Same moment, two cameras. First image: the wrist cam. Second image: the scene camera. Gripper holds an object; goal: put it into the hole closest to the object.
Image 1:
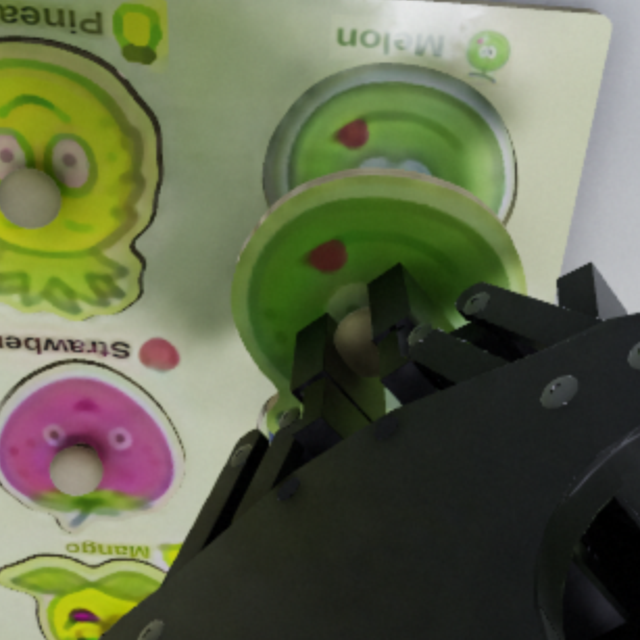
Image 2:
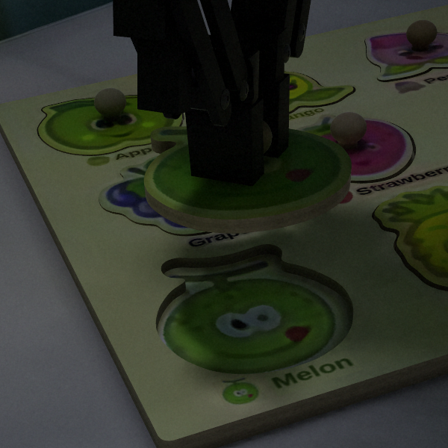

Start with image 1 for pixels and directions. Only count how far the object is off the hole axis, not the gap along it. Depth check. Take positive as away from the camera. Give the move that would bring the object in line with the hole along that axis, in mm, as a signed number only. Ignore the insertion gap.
-9.0

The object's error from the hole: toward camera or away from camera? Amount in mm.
Away from camera, 9.0 mm.

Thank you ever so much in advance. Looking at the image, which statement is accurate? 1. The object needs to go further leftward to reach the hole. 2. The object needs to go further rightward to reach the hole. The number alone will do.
2

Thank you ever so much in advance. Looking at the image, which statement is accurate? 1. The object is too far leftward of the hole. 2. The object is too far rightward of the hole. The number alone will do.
1

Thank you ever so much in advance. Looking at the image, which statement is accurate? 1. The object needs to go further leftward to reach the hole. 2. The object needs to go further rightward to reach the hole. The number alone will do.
2
